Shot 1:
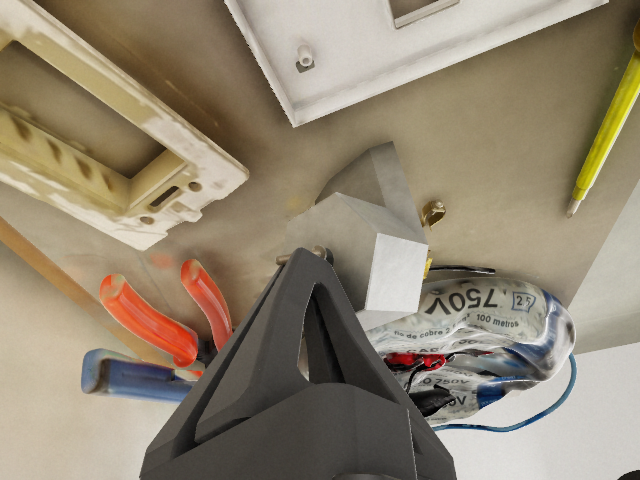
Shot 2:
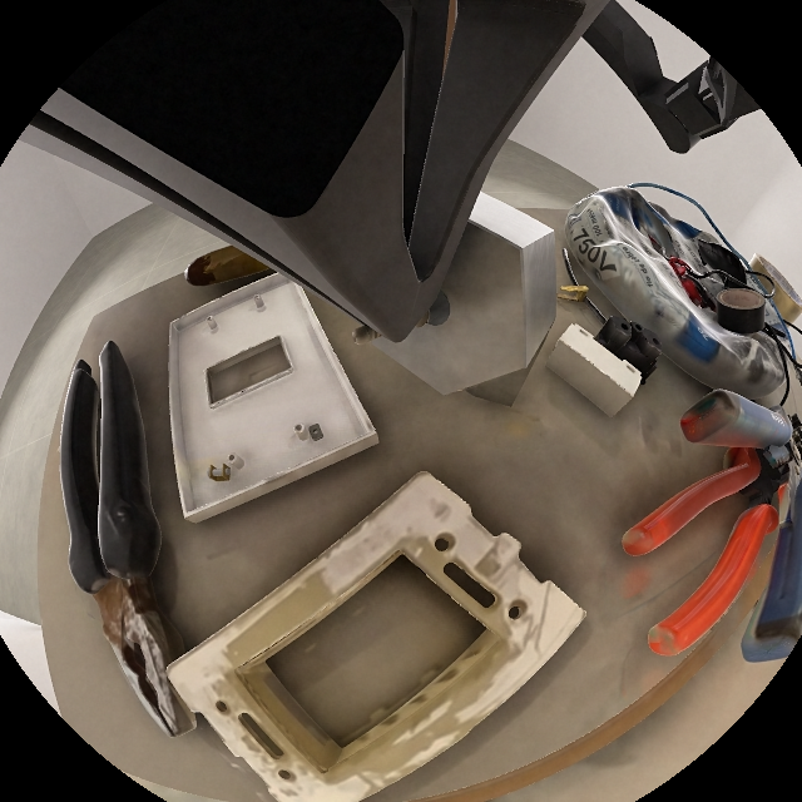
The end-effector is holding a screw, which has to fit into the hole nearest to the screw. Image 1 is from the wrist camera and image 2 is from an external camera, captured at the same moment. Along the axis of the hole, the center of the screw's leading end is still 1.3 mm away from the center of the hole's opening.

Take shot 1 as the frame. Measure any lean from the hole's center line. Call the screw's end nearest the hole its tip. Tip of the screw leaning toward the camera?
No
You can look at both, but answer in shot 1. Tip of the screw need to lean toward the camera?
Yes
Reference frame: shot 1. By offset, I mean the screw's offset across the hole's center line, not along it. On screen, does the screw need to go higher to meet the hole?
No
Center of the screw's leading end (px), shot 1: [321, 253]
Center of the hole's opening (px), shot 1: [322, 261]
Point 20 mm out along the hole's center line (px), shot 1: [283, 255]
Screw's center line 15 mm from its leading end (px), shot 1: [294, 257]
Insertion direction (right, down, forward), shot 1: [0.67, 0.13, 0.73]
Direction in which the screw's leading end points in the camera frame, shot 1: [0.60, -0.08, 0.79]
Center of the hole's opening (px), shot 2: [430, 305]
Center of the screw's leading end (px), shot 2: [419, 312]
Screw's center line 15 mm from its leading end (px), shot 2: [384, 326]
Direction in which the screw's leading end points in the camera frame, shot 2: [0.51, -0.40, 0.76]
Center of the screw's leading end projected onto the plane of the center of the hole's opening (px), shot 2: [422, 310]
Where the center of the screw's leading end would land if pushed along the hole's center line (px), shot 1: [323, 253]
